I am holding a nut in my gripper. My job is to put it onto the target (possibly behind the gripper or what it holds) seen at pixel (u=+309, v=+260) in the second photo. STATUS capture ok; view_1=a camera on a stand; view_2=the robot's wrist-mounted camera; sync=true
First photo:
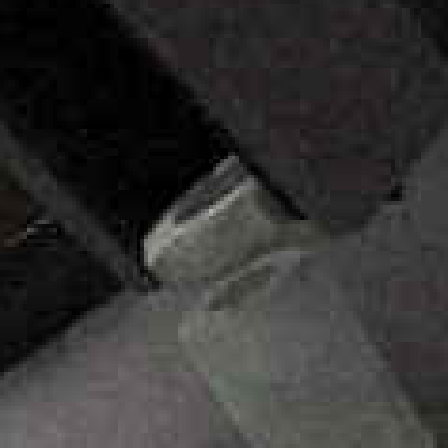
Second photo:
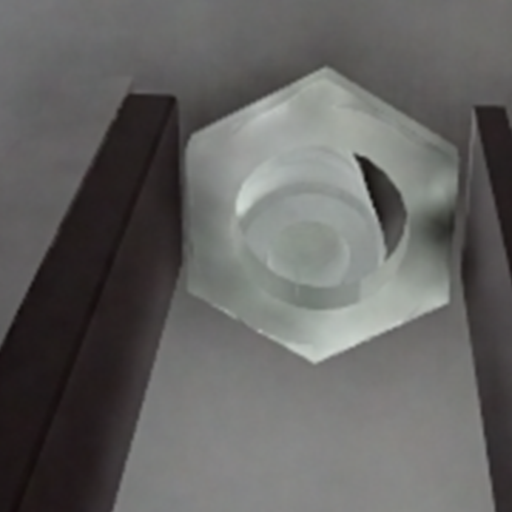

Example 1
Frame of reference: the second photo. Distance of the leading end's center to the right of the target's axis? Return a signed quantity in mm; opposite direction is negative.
1.5
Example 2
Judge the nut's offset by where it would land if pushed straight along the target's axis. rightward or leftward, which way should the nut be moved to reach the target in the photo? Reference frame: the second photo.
leftward
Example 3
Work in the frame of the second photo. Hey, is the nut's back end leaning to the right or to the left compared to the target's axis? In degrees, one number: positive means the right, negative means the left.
-7
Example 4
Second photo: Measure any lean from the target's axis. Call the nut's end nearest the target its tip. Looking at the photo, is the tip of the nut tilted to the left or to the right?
To the right.
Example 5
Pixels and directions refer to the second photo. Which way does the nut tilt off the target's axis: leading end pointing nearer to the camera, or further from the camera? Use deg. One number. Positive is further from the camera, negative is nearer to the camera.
-3
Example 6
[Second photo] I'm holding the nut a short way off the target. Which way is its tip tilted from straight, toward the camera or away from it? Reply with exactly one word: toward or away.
toward
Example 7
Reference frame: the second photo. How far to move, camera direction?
4.5 mm away from the camera.
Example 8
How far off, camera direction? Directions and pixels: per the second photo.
4.5 mm too close to the camera.
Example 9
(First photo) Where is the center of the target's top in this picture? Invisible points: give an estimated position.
[242, 287]
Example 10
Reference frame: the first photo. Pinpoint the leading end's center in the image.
[269, 211]
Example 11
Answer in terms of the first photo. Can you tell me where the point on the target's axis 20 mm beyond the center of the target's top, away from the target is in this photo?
[85, 43]
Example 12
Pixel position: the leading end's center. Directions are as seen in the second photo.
[322, 209]
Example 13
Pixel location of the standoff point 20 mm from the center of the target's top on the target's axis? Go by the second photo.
[329, 383]
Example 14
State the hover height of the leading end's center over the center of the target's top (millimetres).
3.1 mm
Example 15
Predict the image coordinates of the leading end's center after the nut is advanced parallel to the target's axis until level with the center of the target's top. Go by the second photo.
[319, 195]
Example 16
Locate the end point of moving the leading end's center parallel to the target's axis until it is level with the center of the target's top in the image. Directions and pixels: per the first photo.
[292, 248]
